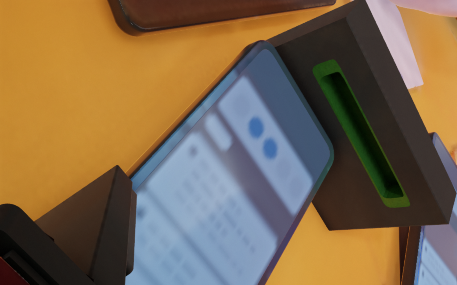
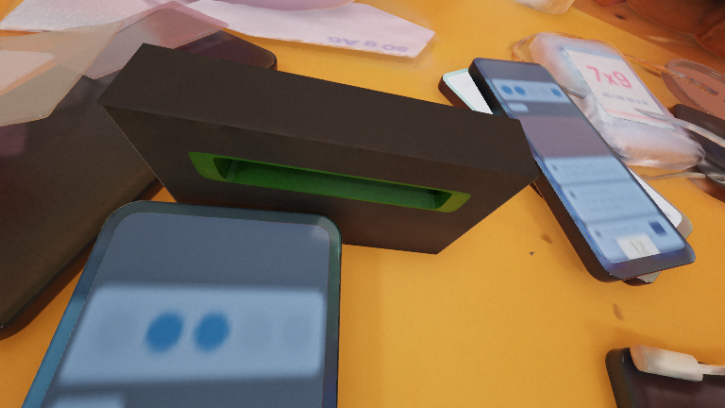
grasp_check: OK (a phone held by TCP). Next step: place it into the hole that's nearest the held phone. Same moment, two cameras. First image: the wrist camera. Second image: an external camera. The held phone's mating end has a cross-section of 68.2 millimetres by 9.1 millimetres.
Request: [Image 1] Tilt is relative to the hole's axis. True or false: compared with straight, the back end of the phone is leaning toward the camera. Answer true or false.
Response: false

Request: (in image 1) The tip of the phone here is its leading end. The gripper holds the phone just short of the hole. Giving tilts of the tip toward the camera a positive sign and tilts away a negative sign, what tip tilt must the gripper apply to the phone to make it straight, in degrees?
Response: -5°

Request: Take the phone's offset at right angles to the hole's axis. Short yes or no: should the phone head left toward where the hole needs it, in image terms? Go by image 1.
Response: No

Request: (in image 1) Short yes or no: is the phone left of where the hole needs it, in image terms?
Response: Yes

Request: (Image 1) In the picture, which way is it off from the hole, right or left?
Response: left

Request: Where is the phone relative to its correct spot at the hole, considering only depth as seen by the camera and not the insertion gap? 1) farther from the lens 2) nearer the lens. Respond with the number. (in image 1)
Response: 2

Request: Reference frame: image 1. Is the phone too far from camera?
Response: No
